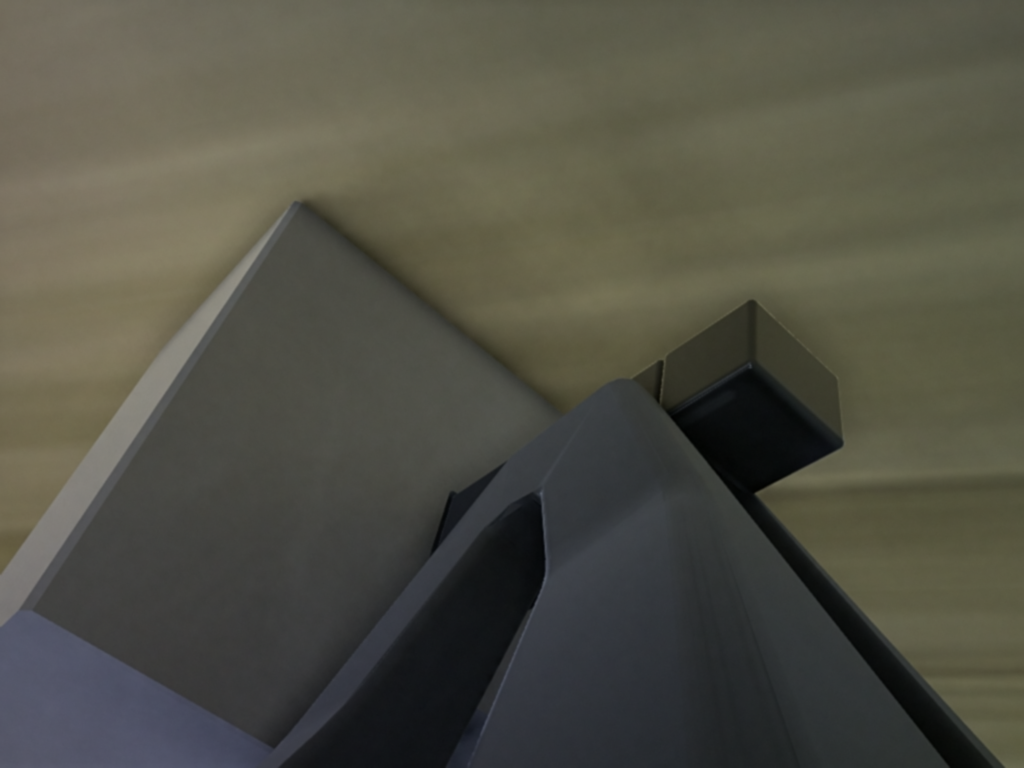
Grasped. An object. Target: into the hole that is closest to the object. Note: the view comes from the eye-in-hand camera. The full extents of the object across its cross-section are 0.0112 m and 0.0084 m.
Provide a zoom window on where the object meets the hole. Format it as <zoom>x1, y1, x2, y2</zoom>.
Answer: <zoom>330, 228, 870, 768</zoom>
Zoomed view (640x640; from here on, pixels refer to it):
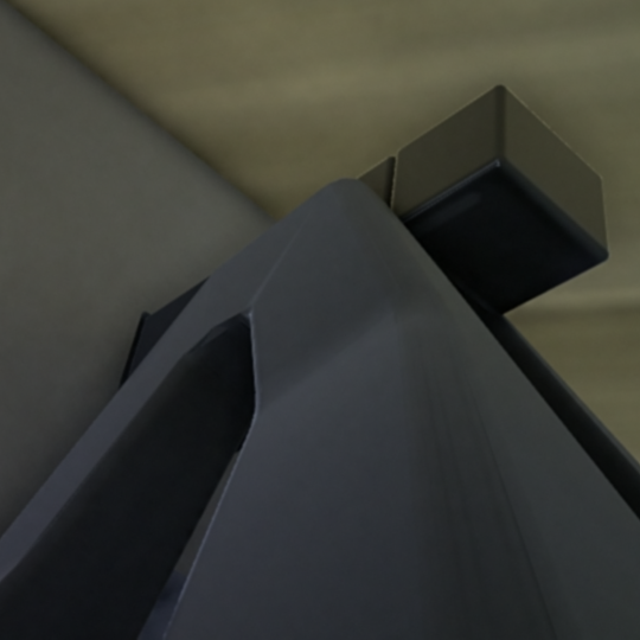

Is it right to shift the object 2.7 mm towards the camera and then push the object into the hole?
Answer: No. That move goes the wrong way. Move the object 2.7 mm away from the camera. Then slide it straight in.

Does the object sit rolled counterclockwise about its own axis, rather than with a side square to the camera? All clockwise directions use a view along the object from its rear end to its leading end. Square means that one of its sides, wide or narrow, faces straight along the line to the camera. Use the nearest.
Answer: yes

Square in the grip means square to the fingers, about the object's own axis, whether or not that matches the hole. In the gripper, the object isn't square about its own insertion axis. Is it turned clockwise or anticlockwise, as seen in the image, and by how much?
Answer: anticlockwise, 5°
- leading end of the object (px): [182, 389]
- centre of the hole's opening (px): [183, 387]
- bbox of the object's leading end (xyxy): [120, 316, 238, 463]
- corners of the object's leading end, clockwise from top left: [144, 316], [238, 385], [222, 463], [120, 393]
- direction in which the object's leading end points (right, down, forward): [-0.65, 0.48, 0.59]
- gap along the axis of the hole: 2.3 mm
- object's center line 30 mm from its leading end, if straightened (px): [455, 228]
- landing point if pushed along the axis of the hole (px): [165, 399]
